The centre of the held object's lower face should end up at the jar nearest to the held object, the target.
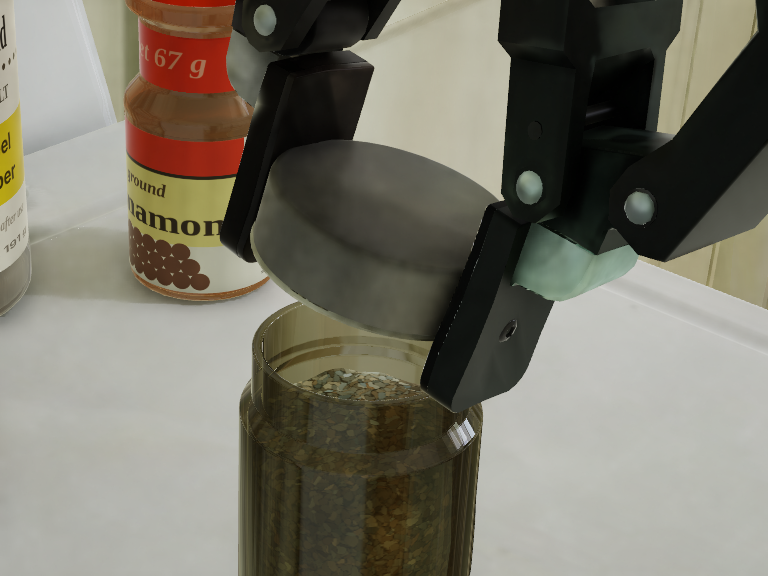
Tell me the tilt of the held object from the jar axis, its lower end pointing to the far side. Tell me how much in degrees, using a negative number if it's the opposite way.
1

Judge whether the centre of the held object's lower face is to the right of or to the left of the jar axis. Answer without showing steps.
right

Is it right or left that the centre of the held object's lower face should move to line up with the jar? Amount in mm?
1.6 mm left

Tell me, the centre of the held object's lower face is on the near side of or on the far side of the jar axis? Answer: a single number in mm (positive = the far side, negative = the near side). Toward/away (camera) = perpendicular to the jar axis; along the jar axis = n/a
4.2

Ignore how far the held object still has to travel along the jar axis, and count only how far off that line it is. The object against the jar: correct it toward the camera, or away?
toward the camera

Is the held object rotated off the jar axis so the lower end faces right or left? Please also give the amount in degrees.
13° left

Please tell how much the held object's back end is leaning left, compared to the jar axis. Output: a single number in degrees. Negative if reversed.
-13

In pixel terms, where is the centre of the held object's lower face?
(376, 268)

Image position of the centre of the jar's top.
(363, 345)

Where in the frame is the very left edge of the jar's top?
(251, 339)

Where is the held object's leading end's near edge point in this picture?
(373, 335)

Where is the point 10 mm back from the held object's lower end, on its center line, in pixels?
(392, 218)

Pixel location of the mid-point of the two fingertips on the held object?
(363, 323)

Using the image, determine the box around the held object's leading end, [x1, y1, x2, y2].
[249, 201, 500, 342]

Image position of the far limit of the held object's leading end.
(379, 210)

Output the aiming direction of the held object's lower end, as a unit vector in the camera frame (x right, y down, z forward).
[-0.28, 0.84, 0.47]

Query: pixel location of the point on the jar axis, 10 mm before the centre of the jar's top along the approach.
(366, 294)

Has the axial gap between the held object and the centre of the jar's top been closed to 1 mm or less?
no

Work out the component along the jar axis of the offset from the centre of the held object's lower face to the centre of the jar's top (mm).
13.0

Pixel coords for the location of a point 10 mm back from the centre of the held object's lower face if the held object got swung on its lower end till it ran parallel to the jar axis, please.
(379, 216)

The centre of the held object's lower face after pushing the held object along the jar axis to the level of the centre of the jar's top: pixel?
(373, 333)

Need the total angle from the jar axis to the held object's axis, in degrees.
13
